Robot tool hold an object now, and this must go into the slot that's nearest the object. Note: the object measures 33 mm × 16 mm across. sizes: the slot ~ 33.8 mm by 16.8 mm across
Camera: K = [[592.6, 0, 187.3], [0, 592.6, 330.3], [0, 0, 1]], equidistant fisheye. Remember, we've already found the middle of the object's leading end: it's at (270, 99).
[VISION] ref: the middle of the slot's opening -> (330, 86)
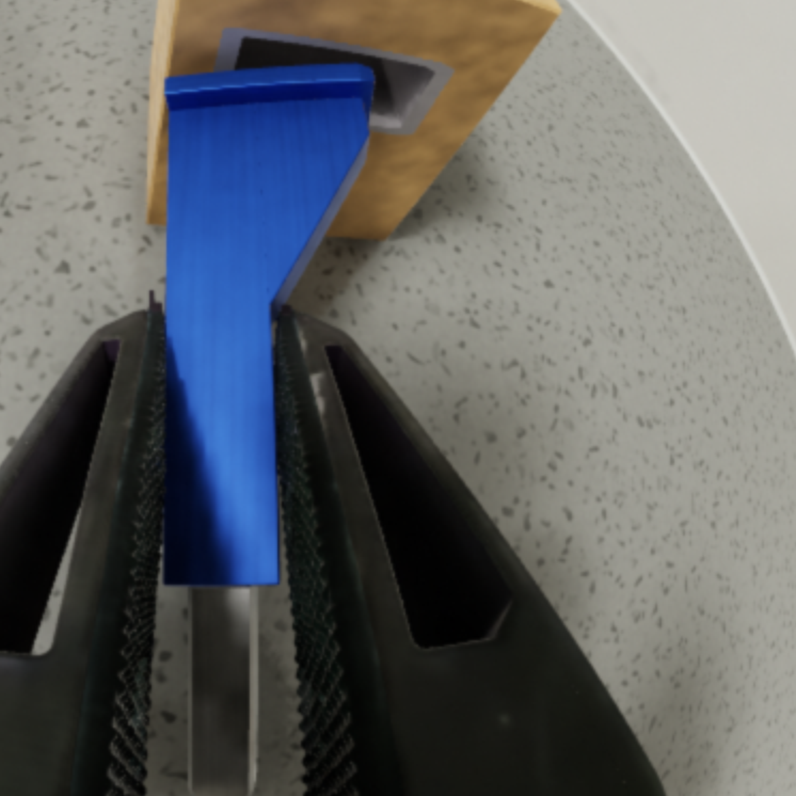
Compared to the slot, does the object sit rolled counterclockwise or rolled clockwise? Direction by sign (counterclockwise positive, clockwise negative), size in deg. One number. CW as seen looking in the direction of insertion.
+16
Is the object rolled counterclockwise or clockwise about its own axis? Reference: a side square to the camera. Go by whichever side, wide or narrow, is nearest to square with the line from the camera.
clockwise
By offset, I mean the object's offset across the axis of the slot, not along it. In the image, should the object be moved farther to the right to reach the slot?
Yes
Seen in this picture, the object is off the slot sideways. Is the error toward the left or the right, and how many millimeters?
Toward the left, 10.4 mm
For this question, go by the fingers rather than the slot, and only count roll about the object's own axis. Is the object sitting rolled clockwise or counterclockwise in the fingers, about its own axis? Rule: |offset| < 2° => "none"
counterclockwise
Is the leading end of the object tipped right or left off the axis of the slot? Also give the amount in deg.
right, 1°
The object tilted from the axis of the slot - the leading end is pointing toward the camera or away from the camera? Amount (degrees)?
toward, 1°
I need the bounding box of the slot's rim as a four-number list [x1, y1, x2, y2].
[224, 36, 437, 129]
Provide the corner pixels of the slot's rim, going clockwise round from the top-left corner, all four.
(242, 36), (437, 69), (399, 129), (224, 107)
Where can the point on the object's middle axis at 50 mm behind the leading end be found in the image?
(294, 395)
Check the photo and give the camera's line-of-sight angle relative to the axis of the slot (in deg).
46°
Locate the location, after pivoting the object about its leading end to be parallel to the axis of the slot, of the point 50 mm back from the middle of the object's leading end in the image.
(301, 393)
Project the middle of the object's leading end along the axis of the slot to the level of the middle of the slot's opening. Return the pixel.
(269, 89)
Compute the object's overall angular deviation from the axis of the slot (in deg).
1°
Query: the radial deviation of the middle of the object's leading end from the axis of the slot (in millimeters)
10.4 mm
